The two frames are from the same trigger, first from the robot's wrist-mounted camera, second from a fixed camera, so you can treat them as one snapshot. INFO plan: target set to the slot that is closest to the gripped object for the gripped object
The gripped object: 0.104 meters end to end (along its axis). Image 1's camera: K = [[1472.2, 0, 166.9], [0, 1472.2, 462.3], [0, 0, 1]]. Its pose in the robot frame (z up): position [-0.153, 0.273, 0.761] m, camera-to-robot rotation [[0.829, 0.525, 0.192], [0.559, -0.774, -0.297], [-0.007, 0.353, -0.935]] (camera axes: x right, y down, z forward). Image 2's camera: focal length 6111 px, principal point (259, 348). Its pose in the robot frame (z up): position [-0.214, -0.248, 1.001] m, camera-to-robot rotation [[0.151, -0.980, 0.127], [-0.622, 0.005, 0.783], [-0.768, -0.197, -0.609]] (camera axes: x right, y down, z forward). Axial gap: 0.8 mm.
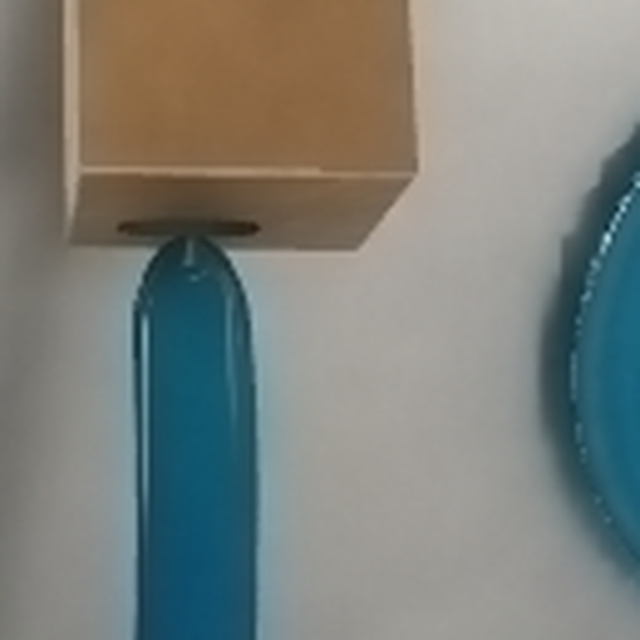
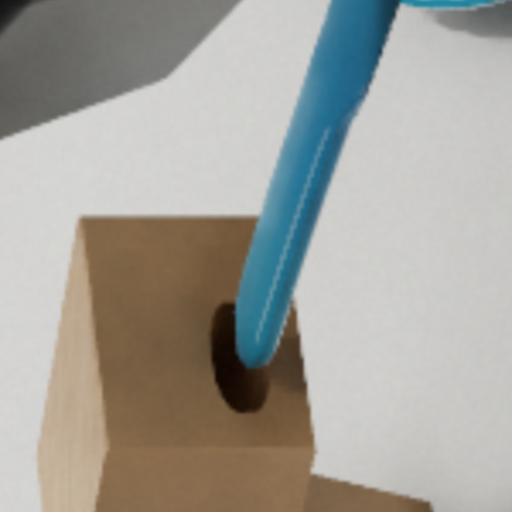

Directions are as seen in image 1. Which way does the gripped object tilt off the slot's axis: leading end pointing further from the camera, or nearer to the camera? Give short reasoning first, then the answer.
If it were straight, the gripped object would be seen about 72° from end-on
It's seen about 76° from end-on
Its back end leans 76 - 72 = 4° further from the camera, so its leading end points nearer to the camera
Answer: nearer
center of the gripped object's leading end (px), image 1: (190, 237)
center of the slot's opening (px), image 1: (189, 228)
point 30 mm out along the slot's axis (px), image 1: (197, 529)
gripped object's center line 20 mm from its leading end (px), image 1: (193, 438)
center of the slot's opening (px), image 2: (239, 357)
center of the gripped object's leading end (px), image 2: (246, 351)
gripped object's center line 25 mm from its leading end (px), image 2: (294, 203)
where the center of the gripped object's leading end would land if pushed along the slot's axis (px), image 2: (245, 355)
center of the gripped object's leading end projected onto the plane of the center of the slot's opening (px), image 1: (190, 230)
